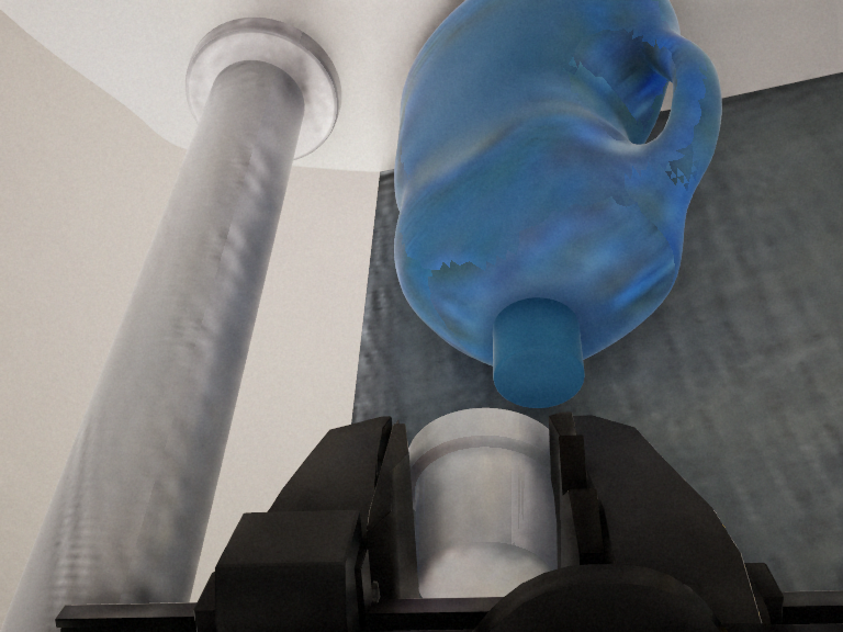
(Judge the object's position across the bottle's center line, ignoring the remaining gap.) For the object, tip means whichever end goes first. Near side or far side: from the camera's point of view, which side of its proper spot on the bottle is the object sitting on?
Far side
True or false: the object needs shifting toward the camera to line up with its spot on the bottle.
True
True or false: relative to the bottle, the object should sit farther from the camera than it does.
False
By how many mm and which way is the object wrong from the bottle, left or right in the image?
9.2 mm left
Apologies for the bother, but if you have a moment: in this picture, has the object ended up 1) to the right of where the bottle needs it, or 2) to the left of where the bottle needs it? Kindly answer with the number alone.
2
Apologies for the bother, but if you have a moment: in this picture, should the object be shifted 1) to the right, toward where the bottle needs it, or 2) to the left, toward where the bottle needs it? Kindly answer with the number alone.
1
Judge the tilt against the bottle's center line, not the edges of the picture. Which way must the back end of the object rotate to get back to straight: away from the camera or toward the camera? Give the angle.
Away from the camera, 3.9°
